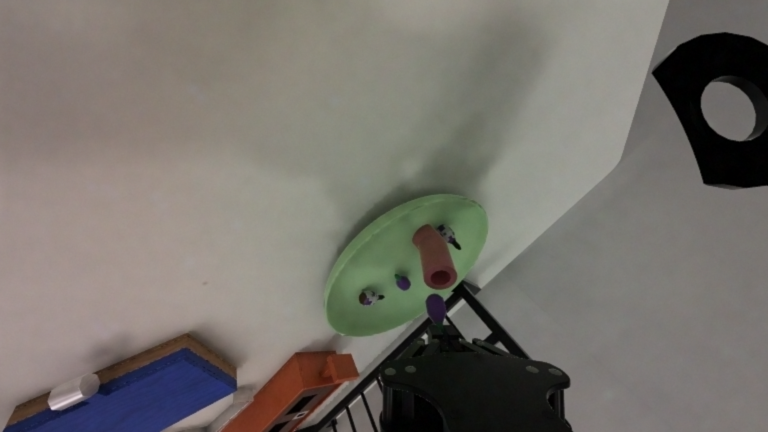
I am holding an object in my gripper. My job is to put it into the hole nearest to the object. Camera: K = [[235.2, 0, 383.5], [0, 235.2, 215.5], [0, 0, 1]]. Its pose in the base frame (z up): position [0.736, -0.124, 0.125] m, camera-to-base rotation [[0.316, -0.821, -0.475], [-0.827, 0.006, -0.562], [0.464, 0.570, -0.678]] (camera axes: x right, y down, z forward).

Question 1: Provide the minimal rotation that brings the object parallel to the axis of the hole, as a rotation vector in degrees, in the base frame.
[-4, 5, -3]

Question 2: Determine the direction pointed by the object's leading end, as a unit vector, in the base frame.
[0.11, -0.45, -0.89]

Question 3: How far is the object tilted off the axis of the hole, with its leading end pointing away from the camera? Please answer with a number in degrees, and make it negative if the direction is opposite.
-7

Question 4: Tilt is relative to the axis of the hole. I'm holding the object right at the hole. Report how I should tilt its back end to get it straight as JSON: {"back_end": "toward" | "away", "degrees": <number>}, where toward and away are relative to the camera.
{"back_end": "toward", "degrees": 7}

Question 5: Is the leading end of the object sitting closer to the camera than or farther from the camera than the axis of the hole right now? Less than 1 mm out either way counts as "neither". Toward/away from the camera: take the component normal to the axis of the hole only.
Farther

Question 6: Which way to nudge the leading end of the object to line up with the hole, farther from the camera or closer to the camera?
Closer
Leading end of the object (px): (433, 297)
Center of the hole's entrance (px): (440, 278)
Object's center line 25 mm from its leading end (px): (439, 326)
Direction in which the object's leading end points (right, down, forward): [-0.01, -0.60, 0.80]
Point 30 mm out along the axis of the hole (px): (447, 307)
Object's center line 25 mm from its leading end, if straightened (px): (439, 323)
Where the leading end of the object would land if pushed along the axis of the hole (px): (431, 287)
